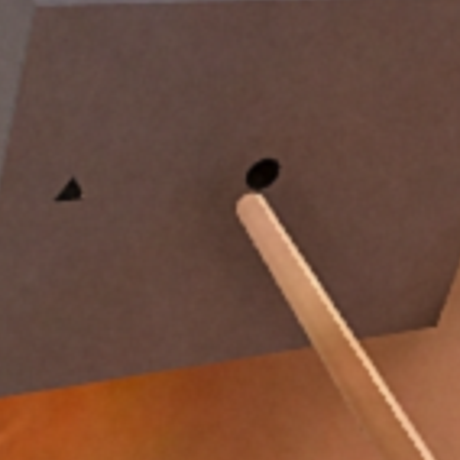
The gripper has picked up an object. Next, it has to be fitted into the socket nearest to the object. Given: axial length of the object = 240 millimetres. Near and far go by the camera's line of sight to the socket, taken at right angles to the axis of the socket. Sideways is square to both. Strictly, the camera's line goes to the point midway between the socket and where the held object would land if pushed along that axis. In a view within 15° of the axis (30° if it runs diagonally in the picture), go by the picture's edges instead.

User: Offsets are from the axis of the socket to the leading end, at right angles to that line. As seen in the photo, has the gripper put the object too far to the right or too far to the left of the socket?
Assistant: It has put it too far to the left.
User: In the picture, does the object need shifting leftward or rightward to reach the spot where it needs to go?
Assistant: It needs shifting rightward.
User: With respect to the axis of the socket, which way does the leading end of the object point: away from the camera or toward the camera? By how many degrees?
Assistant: away, 12°
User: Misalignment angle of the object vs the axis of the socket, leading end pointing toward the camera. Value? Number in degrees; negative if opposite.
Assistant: -12
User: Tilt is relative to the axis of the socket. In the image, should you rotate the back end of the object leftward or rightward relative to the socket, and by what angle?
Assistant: Rightward, 2°
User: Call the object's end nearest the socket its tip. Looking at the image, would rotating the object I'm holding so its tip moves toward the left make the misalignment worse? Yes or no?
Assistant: No
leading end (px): [250, 207]
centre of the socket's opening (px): [263, 174]
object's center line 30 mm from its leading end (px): [364, 390]
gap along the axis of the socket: 4.4 mm
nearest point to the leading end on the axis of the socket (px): [280, 197]
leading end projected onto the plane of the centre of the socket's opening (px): [233, 183]
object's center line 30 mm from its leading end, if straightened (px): [399, 416]
